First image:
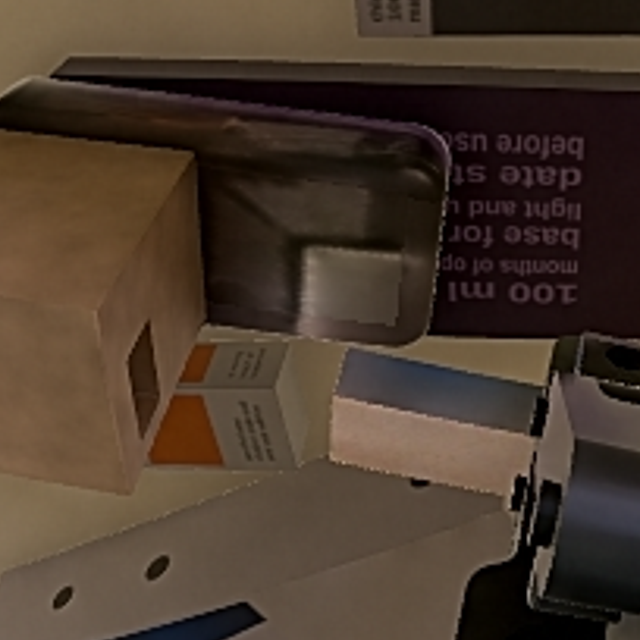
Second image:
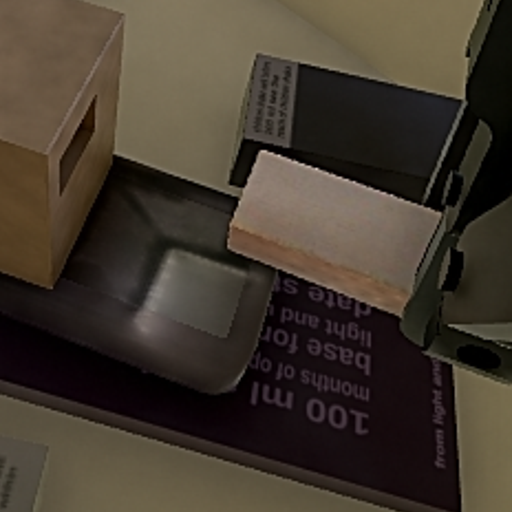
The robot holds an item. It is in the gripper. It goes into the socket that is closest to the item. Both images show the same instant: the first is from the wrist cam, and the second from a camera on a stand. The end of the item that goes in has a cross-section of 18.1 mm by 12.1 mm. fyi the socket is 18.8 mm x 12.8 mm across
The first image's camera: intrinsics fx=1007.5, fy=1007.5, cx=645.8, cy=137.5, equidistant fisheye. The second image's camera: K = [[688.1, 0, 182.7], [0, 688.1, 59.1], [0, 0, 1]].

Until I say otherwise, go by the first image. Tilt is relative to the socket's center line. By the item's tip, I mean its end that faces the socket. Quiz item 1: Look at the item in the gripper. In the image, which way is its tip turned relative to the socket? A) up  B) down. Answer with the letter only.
A
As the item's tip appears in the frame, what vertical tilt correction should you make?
Tip tilted down
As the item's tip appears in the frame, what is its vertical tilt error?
Tip tilted up
